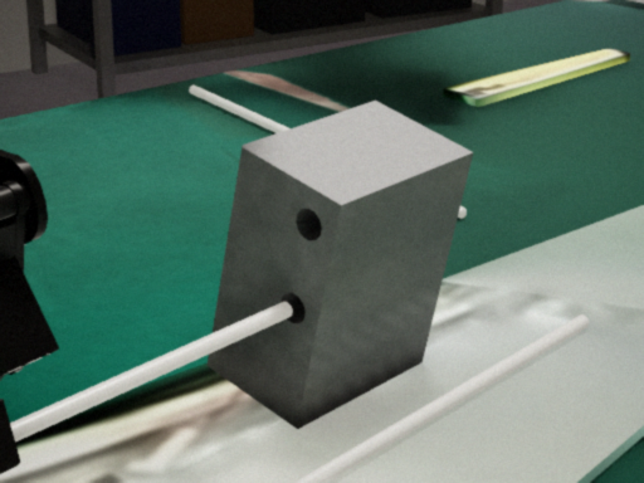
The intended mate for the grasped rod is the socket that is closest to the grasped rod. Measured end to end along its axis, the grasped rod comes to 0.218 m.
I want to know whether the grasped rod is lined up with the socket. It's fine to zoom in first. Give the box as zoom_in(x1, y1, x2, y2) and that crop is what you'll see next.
zoom_in(200, 240, 330, 370)
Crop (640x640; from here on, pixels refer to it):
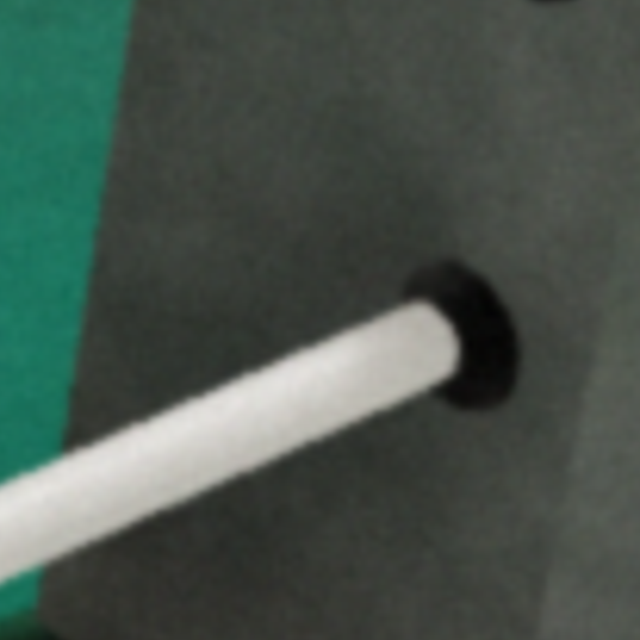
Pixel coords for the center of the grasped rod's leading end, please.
(436, 337)
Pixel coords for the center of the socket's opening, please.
(458, 336)
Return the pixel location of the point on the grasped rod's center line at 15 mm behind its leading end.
(244, 424)
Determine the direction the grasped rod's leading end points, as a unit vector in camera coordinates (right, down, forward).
[0.70, -0.29, 0.65]
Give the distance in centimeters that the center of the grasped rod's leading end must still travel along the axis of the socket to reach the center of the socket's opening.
0.16 cm
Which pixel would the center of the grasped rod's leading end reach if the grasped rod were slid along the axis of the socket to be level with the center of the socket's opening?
(456, 329)
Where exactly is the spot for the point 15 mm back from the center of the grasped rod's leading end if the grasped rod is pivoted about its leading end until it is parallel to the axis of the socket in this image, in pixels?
(254, 421)
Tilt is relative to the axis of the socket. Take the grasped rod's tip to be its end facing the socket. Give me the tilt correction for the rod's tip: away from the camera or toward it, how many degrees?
Away from the camera, 3°
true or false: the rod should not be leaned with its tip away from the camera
false
